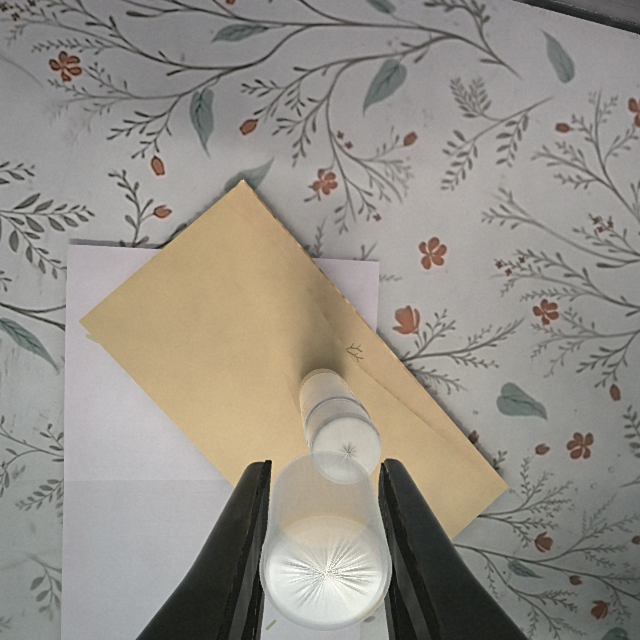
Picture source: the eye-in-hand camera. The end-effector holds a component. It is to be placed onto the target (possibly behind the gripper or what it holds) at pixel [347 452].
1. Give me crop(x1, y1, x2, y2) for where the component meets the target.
crop(200, 380, 460, 640)
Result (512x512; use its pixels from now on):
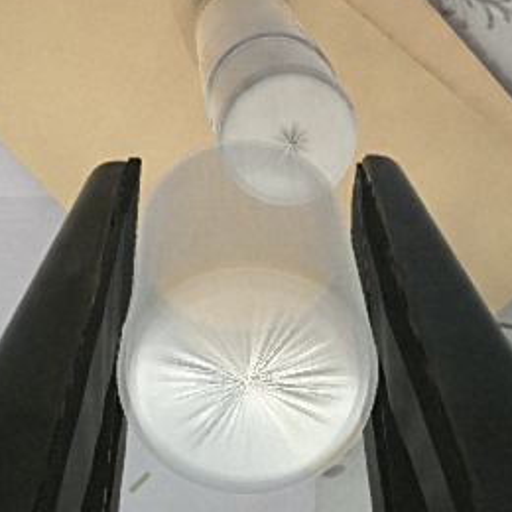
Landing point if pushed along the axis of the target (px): x=226, y=151
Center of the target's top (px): x=291, y=142
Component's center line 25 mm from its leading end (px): x=248, y=381
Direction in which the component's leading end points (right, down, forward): [-0.01, -0.14, 0.99]

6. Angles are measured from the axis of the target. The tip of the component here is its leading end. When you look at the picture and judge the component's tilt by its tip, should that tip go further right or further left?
The tip should go further left.
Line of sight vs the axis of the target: 21.2°
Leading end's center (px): x=242, y=237

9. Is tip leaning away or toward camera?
toward

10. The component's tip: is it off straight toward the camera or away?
Toward, by 4.0°.
